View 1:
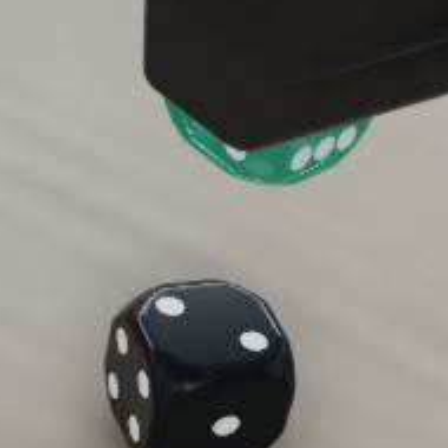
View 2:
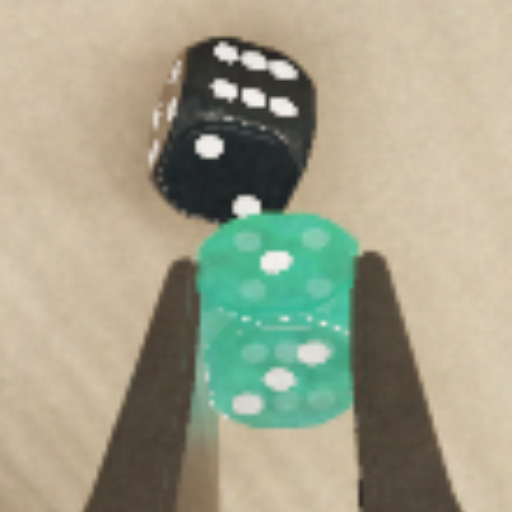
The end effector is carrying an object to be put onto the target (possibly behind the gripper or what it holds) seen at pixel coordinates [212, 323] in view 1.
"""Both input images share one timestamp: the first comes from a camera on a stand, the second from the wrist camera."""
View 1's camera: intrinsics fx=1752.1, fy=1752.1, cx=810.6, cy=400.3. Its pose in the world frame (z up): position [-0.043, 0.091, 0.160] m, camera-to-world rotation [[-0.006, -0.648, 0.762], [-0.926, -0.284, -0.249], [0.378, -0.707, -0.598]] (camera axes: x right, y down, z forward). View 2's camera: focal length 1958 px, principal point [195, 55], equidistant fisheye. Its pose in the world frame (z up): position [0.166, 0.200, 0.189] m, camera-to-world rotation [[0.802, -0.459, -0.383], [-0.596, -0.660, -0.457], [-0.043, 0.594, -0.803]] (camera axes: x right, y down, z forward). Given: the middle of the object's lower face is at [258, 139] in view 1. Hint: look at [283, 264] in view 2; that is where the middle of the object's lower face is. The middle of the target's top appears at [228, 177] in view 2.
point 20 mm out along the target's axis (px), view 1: [251, 158]
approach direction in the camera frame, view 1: [-0.38, 0.71, 0.60]
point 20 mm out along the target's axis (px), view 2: [222, 320]
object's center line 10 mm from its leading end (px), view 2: [280, 345]
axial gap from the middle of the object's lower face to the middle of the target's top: 17.2 mm
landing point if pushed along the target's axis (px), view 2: [285, 142]
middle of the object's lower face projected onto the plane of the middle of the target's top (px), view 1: [225, 278]
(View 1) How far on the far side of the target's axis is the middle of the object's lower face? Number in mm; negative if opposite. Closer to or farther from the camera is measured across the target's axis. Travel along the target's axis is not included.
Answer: 7.0
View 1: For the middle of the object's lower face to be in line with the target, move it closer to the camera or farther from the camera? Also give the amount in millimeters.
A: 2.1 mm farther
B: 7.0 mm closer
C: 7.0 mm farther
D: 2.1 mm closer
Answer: B
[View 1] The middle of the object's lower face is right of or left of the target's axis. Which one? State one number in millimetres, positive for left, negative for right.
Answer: -0.3
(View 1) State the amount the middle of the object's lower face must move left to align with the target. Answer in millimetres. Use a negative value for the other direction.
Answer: 0.3
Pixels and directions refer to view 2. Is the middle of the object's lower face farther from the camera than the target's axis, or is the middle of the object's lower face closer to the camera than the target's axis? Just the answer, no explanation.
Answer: closer
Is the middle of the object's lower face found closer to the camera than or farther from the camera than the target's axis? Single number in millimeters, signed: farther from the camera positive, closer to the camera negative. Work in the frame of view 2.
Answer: -4.5
